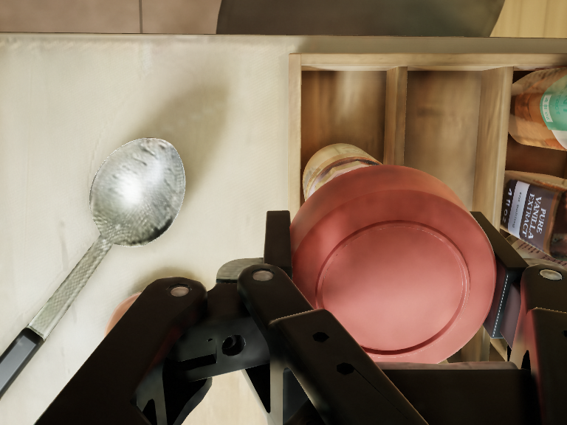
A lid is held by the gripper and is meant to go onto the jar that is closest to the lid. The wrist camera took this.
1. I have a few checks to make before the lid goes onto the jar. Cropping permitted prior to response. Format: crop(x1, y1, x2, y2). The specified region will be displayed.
crop(247, 100, 567, 420)
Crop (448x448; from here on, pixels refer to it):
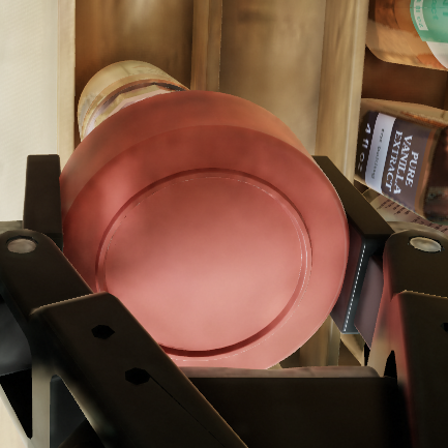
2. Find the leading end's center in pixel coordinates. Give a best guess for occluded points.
(184,220)
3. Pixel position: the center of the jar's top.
(159,160)
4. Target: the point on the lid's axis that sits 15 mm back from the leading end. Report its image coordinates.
(199,255)
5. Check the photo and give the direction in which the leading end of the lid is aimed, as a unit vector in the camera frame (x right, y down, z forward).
[-0.01, -0.36, 0.93]
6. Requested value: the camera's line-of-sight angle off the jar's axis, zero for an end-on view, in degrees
14
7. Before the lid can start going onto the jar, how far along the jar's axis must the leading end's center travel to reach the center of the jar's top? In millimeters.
Unclear from nearly end-on: probably 94 to 121 mm. A look from the side would settle it.
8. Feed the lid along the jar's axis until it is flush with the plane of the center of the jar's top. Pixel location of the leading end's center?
(133,135)
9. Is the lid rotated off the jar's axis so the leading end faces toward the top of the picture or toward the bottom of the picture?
up
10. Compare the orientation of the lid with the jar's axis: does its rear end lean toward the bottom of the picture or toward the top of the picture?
down
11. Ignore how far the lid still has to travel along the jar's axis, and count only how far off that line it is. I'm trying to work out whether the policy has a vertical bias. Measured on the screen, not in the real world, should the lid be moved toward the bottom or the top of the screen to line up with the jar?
Bottom
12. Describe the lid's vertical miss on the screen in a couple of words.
Too far up
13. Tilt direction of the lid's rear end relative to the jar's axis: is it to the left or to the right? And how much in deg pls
1° right
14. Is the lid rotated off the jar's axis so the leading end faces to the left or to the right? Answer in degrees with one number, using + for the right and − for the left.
-1
